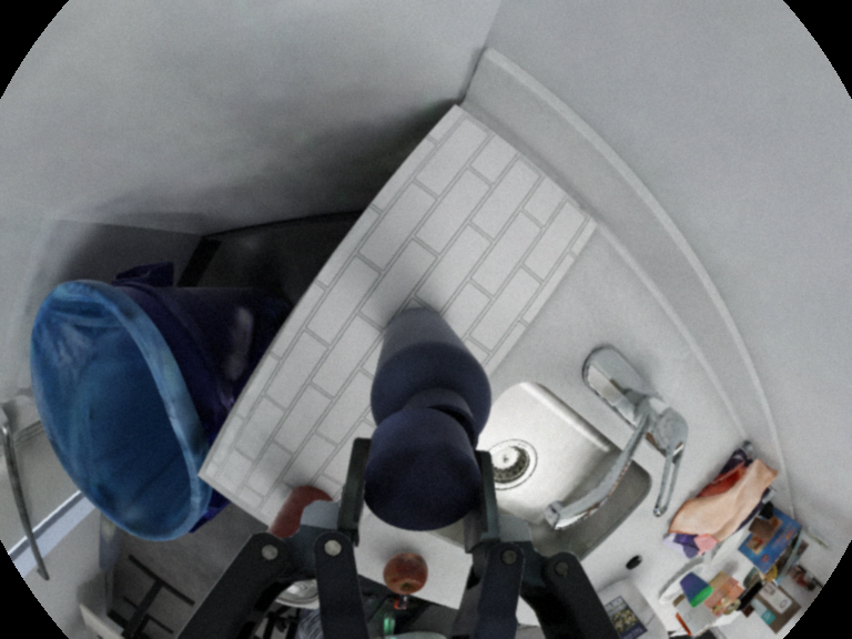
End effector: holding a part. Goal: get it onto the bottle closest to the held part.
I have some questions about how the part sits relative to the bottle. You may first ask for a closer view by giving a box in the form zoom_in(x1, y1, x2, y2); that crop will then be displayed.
zoom_in(340, 290, 550, 500)
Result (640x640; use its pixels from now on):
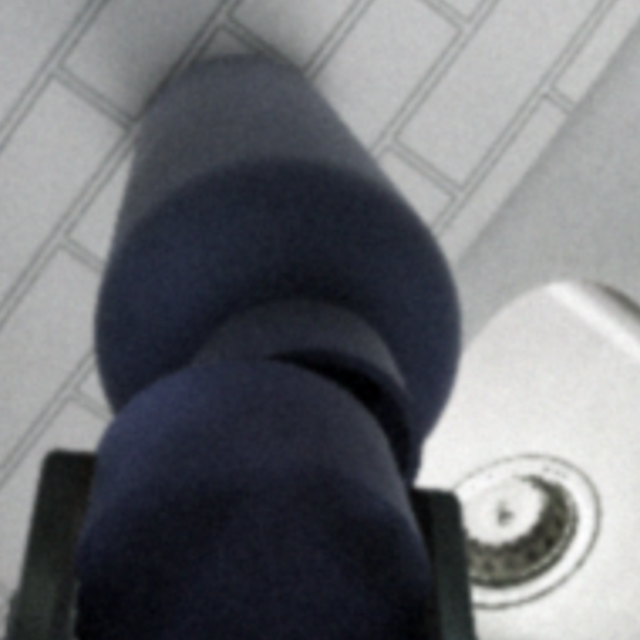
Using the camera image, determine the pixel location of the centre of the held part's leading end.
(242,492)
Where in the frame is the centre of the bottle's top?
(305,458)
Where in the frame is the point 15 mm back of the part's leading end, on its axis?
(246,555)
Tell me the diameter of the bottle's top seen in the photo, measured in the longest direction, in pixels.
240
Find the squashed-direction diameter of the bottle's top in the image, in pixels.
203
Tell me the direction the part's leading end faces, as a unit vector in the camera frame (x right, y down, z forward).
[-0.05, -0.17, 0.98]
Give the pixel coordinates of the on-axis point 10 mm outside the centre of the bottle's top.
(313,491)
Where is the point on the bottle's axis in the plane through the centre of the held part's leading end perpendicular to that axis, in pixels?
(315,503)
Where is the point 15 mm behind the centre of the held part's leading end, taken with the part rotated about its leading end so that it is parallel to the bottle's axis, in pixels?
(248,553)
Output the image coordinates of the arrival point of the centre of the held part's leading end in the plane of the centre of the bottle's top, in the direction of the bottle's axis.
(238,446)
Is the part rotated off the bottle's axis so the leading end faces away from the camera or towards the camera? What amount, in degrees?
1 degree towards
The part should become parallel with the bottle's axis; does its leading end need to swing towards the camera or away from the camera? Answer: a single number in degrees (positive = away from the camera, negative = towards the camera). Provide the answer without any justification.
1
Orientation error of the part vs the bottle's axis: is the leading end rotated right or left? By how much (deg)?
1 degree right
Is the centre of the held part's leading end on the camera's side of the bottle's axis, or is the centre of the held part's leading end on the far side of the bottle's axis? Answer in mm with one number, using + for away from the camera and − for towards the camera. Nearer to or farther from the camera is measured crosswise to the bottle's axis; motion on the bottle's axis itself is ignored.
-3.8
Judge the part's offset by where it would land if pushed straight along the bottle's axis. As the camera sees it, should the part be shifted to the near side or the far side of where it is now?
the far side
